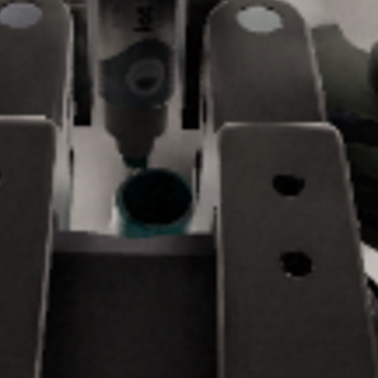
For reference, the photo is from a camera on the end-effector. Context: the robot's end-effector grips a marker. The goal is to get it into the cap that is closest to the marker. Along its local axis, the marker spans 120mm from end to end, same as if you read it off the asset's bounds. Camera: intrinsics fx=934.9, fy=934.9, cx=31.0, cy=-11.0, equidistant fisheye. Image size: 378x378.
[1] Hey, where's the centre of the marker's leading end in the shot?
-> (138, 164)
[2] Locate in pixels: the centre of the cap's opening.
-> (156, 197)
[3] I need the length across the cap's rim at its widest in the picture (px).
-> 69
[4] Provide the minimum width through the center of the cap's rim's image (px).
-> 53
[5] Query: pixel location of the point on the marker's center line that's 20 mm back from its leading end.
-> (140, 92)
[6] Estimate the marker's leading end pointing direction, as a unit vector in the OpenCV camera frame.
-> [0.06, 0.77, 0.63]
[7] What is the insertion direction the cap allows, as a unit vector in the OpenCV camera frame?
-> [0.05, 0.78, 0.62]
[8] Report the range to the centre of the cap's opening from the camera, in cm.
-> 18.5 cm
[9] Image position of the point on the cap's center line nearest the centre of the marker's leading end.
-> (158, 172)
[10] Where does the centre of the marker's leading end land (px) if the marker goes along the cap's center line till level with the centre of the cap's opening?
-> (137, 189)
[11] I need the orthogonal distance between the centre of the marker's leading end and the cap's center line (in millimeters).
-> 4.3
